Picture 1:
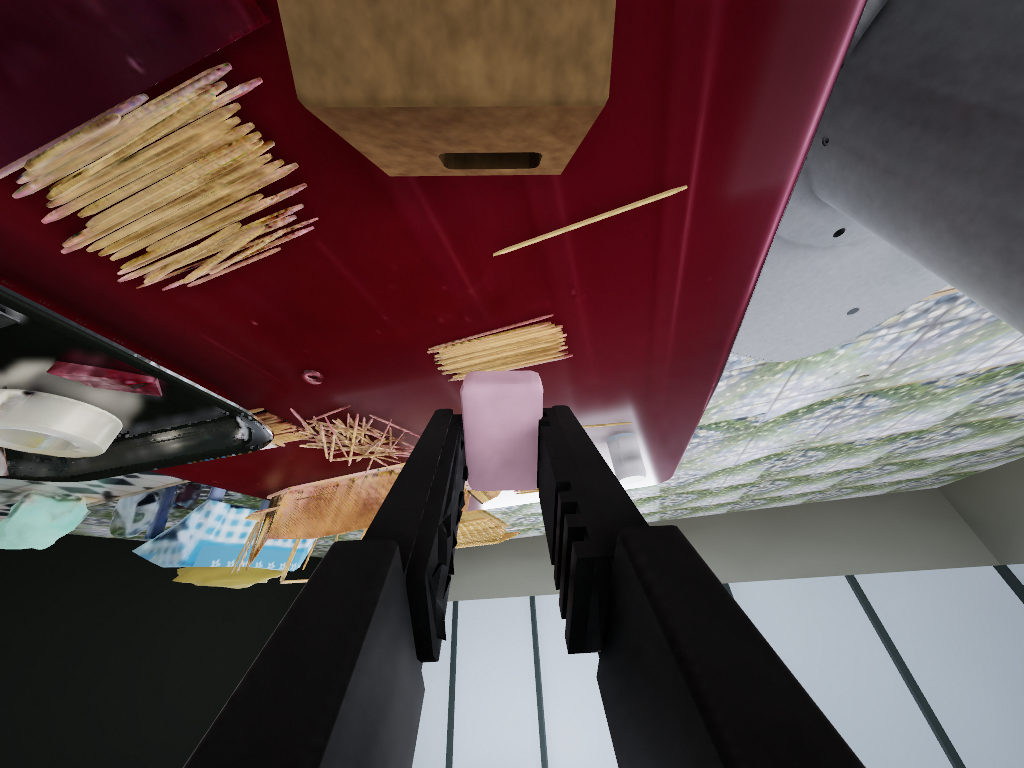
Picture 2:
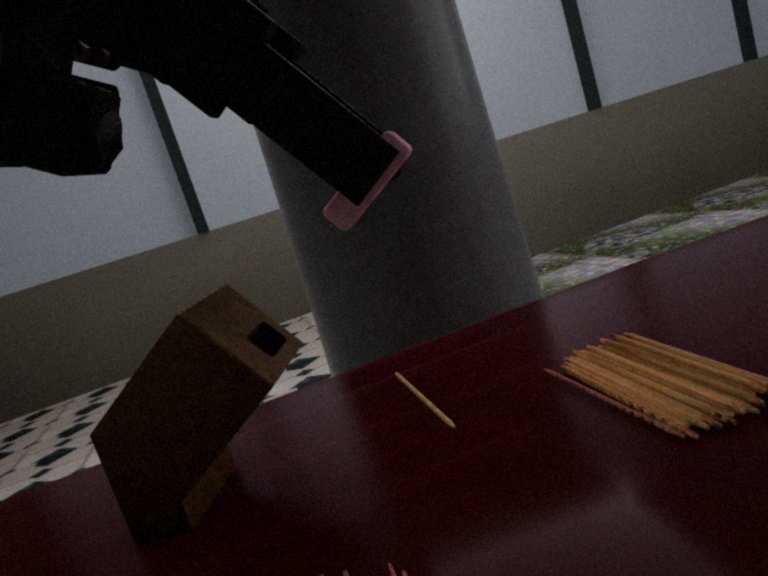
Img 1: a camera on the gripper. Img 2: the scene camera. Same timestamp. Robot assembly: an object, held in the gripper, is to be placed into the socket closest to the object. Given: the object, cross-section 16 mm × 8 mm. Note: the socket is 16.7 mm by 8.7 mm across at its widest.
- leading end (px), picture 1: (501, 375)
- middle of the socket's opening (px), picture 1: (491, 161)
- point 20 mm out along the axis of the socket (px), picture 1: (495, 285)
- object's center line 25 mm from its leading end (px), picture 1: (504, 477)
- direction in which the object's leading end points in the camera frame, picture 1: [-0.01, -0.93, -0.38]
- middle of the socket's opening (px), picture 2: (267, 338)
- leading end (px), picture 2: (336, 220)
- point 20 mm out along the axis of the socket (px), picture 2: (311, 281)
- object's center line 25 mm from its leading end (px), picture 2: (399, 142)
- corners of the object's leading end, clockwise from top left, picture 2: (319, 213), (329, 207), (352, 226), (345, 234)
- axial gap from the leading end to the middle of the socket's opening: 37 mm
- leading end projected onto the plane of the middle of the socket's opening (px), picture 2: (255, 327)
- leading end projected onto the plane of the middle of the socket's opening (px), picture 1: (494, 152)
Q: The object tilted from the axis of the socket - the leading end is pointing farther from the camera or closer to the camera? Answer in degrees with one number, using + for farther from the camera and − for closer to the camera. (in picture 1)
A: -1
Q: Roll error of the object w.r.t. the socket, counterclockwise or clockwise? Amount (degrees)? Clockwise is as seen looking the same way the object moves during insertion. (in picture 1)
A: counterclockwise, 1°
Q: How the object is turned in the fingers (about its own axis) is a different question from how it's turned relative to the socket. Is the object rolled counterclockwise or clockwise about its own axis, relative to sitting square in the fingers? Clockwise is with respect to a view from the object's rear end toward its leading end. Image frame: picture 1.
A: counterclockwise
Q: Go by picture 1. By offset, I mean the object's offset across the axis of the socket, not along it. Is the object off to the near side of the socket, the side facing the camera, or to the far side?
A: near
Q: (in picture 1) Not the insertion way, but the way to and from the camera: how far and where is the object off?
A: 4 mm too close to the camera
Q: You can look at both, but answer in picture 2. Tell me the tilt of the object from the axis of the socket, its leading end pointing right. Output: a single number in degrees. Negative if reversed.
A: -1
